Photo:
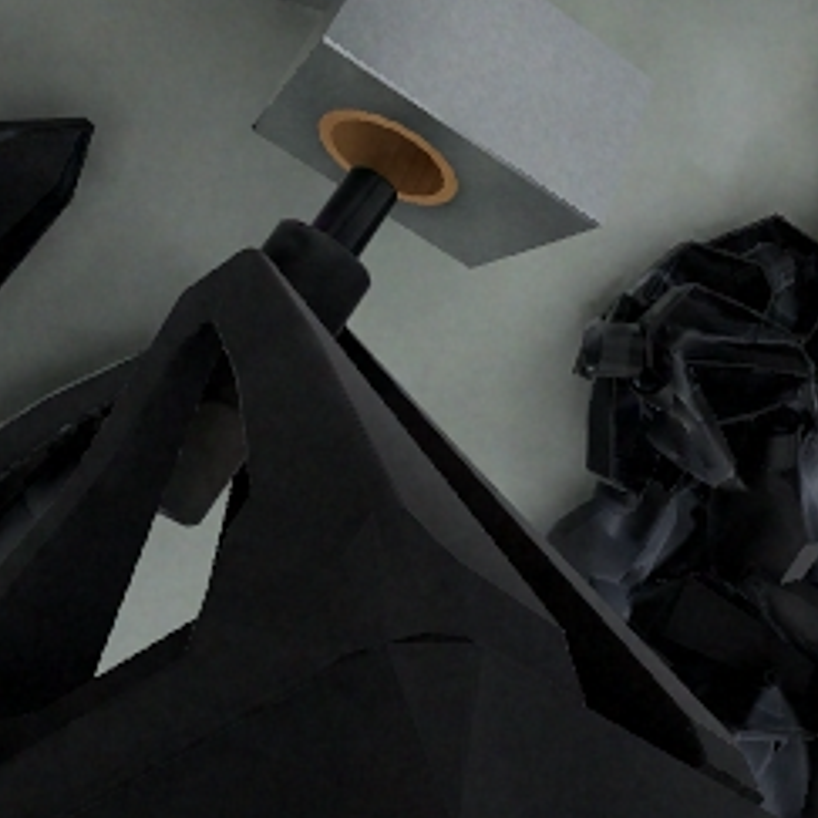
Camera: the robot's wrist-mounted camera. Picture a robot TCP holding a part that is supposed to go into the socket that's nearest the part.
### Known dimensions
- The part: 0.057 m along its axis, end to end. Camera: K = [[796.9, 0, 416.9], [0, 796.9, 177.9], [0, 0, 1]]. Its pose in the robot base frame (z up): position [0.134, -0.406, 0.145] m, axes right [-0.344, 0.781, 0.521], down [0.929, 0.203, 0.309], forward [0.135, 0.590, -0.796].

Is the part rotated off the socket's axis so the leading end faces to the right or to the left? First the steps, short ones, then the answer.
Leading end at [376, 181]
50 mm back along its center line: [184, 455]
If it were straight, that would be at [221, 478]
The difference has a component of 44.1 px to the left
At about 7.21 px/mm, that's 44.1 / 7.21 = 6.1 mm
Its rear end leans asin(6.1 / 50) = 7° that way, so its leading end points to the right
Answer: Right
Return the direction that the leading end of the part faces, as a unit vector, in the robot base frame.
[-0.86, 0.46, -0.24]
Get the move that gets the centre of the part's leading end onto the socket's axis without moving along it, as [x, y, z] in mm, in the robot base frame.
[1.4, 1.0, -1.9]
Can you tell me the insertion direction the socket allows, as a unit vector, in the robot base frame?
[-0.83, 0.40, -0.39]
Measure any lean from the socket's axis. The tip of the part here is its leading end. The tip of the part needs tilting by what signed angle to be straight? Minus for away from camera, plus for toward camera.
-6°
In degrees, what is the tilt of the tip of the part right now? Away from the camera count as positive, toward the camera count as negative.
-6°
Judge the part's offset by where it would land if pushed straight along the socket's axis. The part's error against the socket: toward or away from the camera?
Toward
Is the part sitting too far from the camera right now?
No
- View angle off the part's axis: 72°
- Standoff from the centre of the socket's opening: 5.6 mm
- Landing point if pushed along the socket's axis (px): [390, 153]
